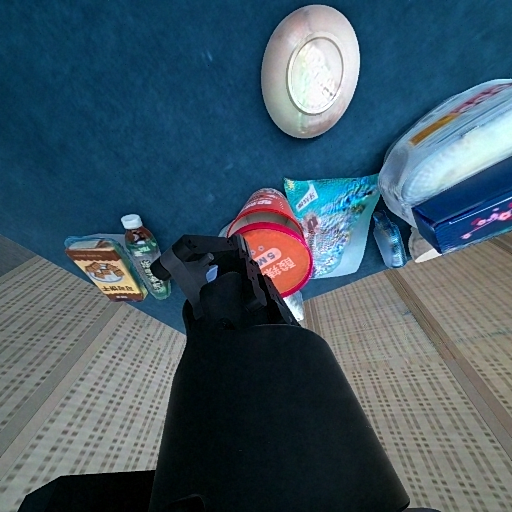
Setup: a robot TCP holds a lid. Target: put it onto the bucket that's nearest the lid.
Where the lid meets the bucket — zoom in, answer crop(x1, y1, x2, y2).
crop(170, 160, 340, 330)
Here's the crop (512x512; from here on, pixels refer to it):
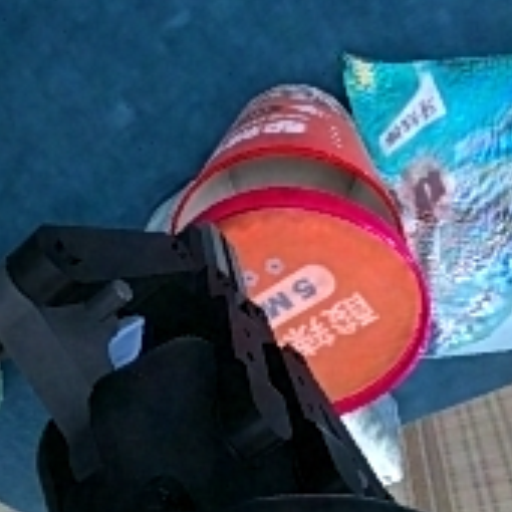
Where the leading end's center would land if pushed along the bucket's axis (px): (290, 276)
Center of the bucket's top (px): (285, 262)
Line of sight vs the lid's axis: 41°

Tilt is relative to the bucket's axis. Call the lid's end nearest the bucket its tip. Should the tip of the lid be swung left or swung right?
It should be swung right.

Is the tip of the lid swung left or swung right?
It's swung left.
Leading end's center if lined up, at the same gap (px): (282, 293)
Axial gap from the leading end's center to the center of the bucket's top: 23.1 mm

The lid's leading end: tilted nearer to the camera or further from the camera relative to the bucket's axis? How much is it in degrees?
0°
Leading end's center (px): (288, 308)
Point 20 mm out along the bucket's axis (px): (283, 289)

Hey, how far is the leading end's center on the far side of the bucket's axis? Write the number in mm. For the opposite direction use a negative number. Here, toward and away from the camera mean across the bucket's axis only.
7.9

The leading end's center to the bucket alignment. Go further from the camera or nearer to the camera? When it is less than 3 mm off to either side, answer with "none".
Nearer
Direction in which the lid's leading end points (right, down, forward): [-0.05, -0.62, 0.78]
